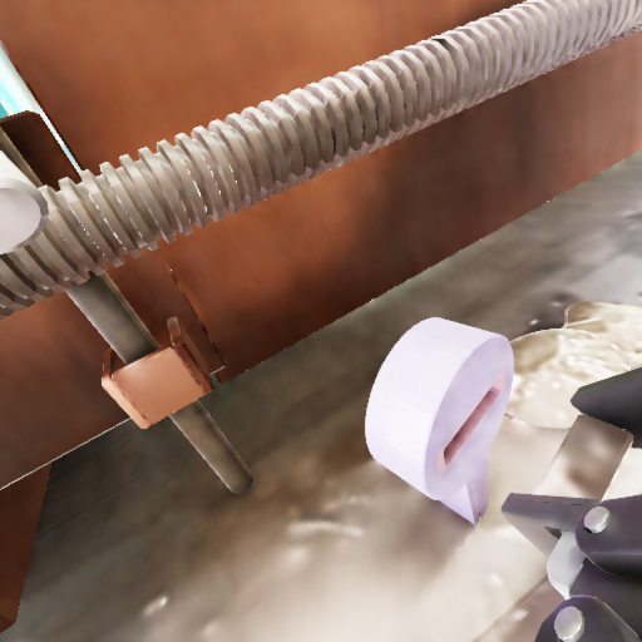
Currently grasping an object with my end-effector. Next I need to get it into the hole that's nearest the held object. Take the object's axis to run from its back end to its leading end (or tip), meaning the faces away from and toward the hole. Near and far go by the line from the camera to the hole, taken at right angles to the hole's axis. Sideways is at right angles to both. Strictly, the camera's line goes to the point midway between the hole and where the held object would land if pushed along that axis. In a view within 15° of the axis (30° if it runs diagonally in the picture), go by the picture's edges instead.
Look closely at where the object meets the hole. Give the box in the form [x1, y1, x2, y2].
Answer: [352, 350, 642, 640]
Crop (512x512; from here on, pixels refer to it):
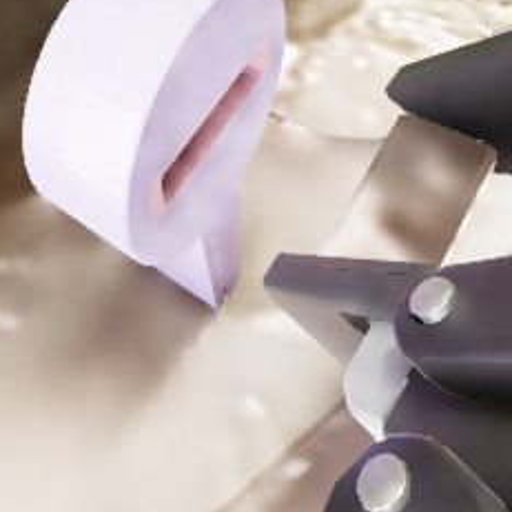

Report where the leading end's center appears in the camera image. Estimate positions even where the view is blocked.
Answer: (354, 200)

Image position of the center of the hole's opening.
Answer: (215, 122)

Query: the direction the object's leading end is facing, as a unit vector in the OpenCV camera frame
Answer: [-0.63, -0.29, 0.72]

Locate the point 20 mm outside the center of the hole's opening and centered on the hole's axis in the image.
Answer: (323, 172)

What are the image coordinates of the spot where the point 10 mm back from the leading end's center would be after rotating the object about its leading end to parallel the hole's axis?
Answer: (421, 233)

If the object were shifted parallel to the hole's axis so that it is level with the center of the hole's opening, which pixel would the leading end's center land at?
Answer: (216, 134)

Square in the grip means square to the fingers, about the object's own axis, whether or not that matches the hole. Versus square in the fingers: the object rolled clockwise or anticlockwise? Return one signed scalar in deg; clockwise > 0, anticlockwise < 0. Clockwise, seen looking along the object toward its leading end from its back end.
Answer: -1

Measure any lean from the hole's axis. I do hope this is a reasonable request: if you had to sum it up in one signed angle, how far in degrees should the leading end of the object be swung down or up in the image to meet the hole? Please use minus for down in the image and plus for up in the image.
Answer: -2°

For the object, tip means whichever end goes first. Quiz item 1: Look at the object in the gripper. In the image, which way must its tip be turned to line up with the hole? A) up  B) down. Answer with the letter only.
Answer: B

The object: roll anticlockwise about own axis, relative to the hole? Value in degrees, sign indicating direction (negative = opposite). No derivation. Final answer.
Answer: 9

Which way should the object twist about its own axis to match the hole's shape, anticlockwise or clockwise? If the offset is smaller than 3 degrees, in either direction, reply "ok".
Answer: clockwise

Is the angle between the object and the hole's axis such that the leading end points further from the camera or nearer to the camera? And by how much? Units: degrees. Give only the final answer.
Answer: further, 1 degree

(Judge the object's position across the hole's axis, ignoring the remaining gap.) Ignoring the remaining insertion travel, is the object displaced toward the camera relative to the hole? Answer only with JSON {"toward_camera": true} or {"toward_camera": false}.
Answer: {"toward_camera": false}

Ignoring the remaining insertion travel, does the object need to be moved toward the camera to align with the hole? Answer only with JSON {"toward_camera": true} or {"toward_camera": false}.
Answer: {"toward_camera": true}

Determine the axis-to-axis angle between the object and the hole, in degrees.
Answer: 2 degrees
